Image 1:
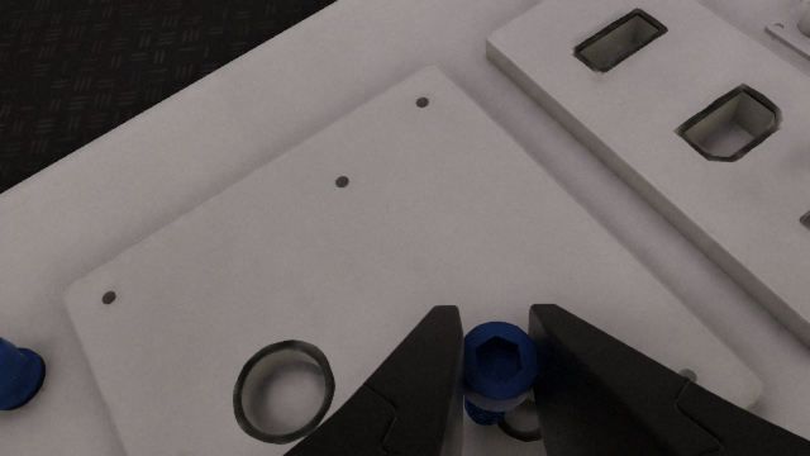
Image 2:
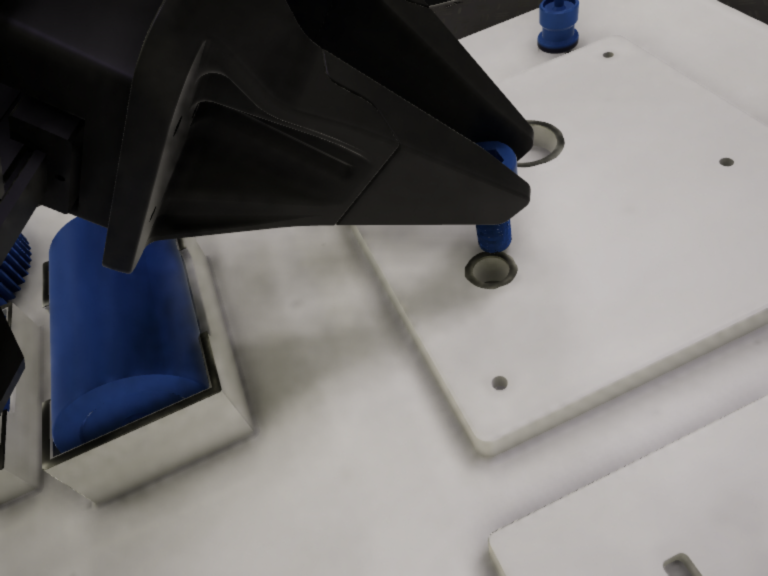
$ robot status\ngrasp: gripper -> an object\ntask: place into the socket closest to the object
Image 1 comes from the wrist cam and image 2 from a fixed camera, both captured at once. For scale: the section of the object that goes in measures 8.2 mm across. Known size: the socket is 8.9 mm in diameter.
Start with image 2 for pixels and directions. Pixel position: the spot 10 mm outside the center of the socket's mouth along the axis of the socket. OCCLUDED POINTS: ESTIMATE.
[488, 241]
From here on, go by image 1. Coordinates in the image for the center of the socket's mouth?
[524, 408]
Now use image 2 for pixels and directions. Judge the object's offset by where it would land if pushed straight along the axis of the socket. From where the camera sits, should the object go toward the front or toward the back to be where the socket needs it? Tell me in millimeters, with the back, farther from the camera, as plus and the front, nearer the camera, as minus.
-7.3 mm
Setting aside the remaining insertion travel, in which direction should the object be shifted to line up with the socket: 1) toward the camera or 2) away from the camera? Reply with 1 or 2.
1
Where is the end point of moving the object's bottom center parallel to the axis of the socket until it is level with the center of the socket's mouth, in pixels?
[495, 246]
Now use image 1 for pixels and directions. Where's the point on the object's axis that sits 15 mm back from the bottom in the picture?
[491, 382]
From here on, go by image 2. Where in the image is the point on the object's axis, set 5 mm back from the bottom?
[493, 228]
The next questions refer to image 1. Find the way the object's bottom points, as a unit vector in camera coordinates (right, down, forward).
[0.03, 0.49, 0.87]
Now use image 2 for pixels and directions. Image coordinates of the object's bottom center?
[494, 240]
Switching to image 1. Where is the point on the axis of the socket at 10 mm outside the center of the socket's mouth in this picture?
[525, 393]
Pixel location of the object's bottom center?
[485, 404]
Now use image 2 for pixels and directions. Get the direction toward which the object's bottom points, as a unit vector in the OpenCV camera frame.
[0.22, 0.54, 0.81]
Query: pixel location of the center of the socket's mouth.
[490, 269]
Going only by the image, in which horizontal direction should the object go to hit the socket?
Leftward
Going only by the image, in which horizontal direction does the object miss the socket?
Rightward
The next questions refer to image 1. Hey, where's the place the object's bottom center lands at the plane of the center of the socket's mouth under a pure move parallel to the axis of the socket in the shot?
[485, 407]
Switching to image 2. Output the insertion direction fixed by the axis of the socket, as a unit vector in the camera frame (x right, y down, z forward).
[0.19, 0.63, 0.75]
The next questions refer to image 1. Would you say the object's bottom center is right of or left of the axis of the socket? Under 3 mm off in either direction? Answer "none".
Left
